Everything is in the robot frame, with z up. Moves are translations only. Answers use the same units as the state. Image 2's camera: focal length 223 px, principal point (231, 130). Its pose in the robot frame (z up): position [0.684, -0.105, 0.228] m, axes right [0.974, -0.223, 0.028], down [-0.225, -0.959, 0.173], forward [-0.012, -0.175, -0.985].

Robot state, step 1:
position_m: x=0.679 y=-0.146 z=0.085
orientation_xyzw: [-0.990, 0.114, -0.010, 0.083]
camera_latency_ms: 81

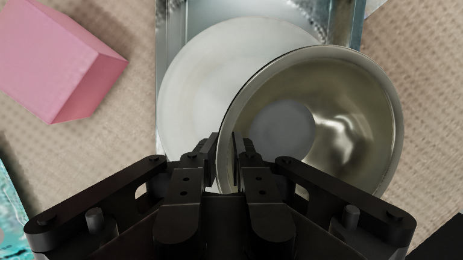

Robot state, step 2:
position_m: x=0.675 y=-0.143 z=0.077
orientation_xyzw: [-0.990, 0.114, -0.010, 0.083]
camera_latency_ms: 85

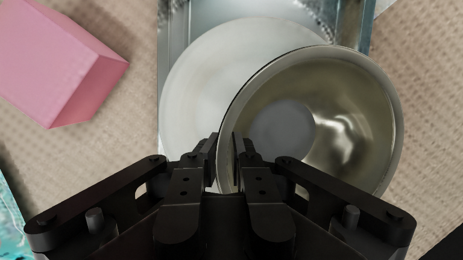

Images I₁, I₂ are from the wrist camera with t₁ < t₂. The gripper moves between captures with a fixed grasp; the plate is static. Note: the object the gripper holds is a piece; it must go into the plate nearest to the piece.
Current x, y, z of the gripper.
x=0.675 y=-0.143 z=0.077

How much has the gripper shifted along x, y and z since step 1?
x=-0.004 y=0.003 z=-0.008

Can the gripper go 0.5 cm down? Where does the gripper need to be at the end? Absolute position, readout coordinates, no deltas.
x=0.675 y=-0.143 z=0.072

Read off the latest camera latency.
85 ms
